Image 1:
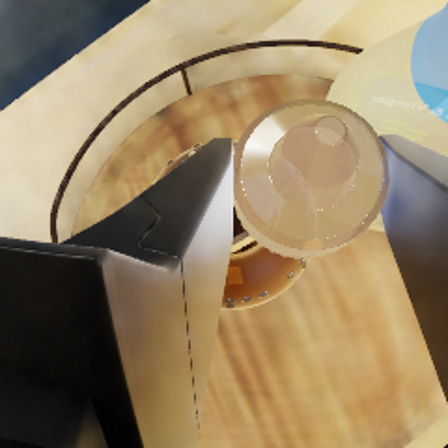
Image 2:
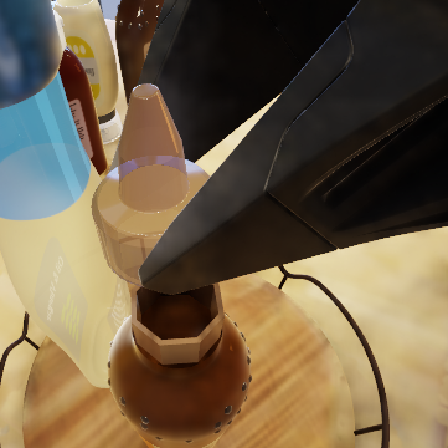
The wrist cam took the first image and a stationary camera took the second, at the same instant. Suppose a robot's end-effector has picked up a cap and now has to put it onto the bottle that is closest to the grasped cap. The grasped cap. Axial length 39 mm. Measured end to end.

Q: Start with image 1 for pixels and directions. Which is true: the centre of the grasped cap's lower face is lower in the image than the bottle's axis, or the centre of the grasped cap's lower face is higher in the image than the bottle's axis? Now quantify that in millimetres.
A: Lower, 1 mm
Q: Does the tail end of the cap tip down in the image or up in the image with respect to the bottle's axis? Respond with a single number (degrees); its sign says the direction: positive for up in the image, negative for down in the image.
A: 0
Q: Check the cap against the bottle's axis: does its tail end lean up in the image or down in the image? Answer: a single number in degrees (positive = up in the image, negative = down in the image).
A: 0
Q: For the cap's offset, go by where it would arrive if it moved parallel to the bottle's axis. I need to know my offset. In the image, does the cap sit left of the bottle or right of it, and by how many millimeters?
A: Right of it, 17 mm
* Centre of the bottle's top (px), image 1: (223, 191)
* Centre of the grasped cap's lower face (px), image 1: (303, 189)
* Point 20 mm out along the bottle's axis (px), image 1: (218, 167)
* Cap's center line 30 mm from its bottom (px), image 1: (322, 147)
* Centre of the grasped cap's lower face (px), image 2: (158, 242)
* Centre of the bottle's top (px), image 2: (176, 302)
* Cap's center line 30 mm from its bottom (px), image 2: (149, 138)
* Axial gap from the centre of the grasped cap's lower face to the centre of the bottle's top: 4 mm
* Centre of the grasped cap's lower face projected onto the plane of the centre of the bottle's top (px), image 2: (159, 252)
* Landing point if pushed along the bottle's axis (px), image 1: (301, 193)
